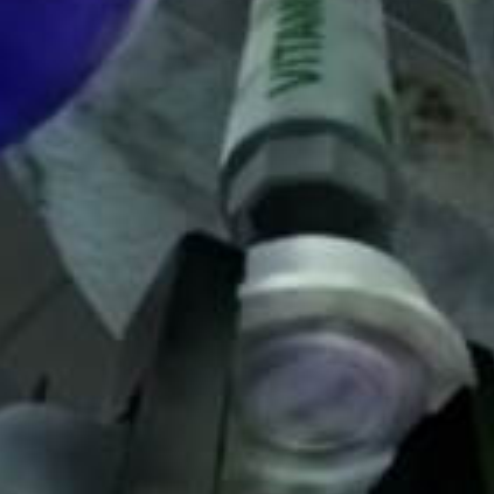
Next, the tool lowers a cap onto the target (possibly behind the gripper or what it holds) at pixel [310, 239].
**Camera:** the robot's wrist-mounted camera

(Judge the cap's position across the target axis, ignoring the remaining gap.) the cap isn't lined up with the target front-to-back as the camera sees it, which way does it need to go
back, away from the camera
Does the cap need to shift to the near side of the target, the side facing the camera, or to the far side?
far
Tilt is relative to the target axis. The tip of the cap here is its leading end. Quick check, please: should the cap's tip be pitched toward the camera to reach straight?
Yes
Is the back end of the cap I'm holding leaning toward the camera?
Yes.
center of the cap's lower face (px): (311, 330)
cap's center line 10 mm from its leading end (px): (314, 388)
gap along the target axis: 19.2 mm
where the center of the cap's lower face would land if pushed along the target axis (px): (312, 230)
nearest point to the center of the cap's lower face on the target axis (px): (308, 338)
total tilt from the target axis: 4 degrees
